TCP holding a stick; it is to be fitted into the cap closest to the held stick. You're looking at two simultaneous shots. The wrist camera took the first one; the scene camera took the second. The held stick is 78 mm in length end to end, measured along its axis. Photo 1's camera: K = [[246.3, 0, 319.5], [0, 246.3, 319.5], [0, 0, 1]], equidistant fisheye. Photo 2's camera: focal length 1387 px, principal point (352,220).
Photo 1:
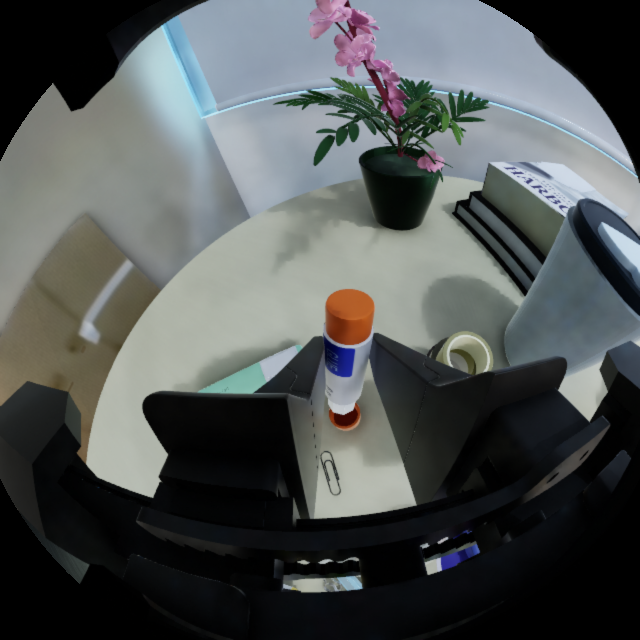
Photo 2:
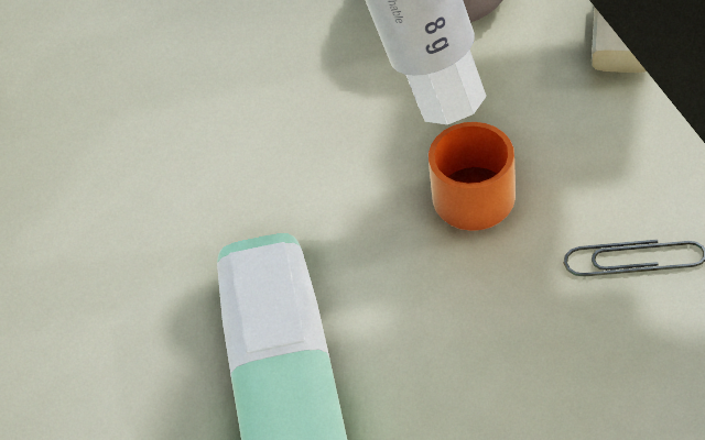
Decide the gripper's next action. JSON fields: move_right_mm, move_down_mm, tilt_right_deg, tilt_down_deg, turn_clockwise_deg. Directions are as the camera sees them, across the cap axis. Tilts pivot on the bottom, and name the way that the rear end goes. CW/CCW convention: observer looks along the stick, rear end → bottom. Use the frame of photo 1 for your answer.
{"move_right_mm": 0.0, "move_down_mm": 3.8, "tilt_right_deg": -8, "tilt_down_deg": 15, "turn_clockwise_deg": 0}
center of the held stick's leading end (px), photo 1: (341,402)
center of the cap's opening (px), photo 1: (344,413)
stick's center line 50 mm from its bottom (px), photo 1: (346,351)
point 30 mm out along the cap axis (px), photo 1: (340,405)
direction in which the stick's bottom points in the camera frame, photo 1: [0.03, 0.72, 0.69]
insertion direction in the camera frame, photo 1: [0.17, 0.50, 0.85]
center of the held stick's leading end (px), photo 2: (452,101)
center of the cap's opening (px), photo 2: (471,154)
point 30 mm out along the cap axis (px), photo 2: (466,73)
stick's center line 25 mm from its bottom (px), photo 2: (421,18)
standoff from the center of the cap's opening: 19 mm
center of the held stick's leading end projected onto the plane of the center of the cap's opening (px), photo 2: (456,152)
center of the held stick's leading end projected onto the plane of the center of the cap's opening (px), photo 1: (344,407)
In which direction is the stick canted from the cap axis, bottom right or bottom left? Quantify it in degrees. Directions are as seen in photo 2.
right, 13°
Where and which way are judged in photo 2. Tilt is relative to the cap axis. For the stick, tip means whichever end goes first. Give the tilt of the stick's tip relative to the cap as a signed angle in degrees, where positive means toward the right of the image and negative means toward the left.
+13°
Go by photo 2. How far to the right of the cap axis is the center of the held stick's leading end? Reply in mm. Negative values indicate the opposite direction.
-4
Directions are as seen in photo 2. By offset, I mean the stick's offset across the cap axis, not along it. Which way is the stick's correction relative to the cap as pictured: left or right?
Right
